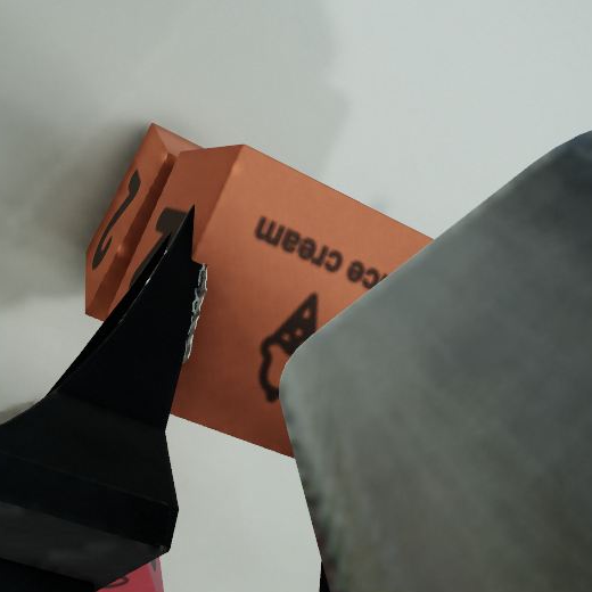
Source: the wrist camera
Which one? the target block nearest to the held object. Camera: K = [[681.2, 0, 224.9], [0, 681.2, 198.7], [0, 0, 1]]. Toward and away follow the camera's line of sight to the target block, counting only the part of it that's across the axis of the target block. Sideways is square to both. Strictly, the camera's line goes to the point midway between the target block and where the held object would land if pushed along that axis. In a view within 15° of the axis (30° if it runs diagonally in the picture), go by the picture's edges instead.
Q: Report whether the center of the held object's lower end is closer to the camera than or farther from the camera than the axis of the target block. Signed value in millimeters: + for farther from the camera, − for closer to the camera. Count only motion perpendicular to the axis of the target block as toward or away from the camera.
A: -1
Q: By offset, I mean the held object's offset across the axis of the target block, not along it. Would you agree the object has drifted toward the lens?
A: Yes
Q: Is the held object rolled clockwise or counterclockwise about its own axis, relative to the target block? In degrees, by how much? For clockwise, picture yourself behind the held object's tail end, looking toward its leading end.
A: 0°
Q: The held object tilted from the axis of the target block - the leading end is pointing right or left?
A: left
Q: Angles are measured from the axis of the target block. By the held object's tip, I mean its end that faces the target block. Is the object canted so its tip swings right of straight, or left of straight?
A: Left
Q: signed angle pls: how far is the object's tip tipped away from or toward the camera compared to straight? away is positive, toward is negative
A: +9°
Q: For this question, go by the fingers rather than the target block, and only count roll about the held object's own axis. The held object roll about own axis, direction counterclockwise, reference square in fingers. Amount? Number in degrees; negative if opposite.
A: 0
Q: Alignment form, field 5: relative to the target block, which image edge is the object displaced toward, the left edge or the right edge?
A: Right edge
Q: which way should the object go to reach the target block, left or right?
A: left
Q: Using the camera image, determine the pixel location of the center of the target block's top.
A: (207, 270)
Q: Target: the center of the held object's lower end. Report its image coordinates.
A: (226, 279)
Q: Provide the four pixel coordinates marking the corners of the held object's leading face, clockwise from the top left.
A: (180, 150), (342, 229), (270, 400), (97, 334)
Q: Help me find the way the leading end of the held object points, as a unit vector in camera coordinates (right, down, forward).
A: [-0.29, -0.04, 0.96]
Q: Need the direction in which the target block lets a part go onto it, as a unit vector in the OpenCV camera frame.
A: [-0.19, -0.27, 0.95]
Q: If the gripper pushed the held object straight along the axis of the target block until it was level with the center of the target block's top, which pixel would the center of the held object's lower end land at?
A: (218, 262)
